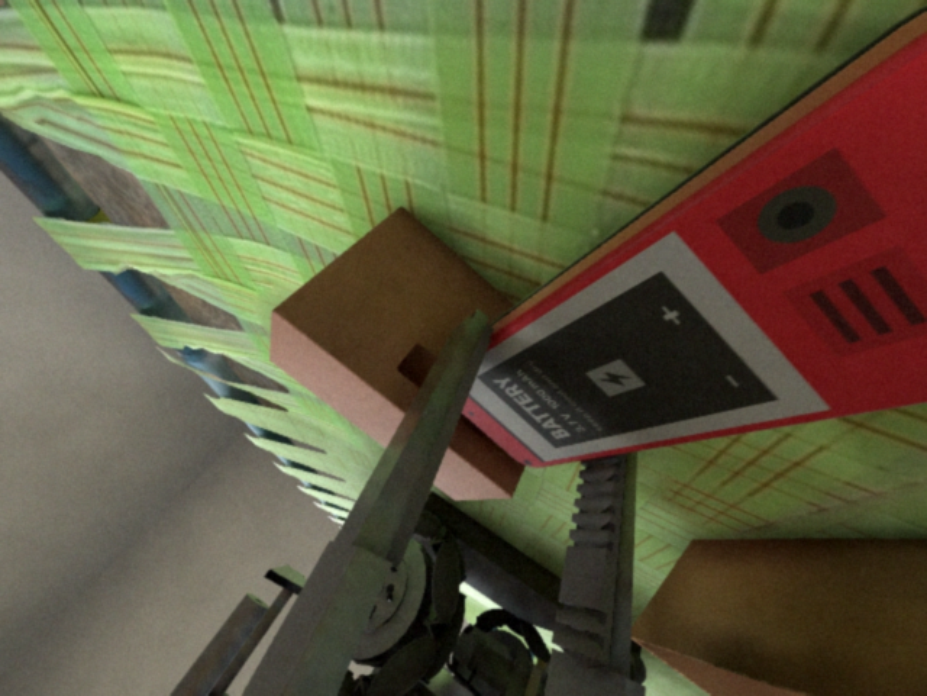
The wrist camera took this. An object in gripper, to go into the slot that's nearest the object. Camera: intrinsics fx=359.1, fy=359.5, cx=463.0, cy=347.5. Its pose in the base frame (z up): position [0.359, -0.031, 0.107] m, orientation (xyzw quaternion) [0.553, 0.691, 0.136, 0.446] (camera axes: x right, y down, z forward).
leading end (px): (485, 414)
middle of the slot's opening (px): (460, 398)
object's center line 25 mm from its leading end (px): (534, 394)
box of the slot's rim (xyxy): [395, 341, 518, 456]
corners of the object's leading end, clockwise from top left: (449, 362), (533, 437), (520, 466), (431, 388)
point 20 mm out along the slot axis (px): (491, 381)
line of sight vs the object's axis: 37°
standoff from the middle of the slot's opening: 2.2 mm
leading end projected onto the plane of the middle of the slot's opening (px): (481, 415)
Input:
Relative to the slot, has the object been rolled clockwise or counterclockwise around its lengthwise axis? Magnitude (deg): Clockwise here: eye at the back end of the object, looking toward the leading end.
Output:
1° clockwise
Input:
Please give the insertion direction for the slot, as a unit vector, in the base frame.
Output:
[0.85, -0.52, 0.00]
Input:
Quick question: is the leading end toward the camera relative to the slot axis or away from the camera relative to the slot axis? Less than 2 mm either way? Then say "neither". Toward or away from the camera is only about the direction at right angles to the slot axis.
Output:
away
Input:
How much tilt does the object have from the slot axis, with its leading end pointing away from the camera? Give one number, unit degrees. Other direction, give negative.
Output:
-4
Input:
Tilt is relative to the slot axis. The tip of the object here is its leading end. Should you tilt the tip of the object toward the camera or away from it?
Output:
away
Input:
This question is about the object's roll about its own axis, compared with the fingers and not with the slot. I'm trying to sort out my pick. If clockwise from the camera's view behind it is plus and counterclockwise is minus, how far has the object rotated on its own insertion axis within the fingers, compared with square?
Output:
9°
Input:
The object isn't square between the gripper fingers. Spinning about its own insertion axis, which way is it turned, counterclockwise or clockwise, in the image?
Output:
clockwise
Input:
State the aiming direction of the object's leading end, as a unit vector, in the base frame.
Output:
[0.83, -0.56, 0.05]
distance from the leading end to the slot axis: 9.5 mm
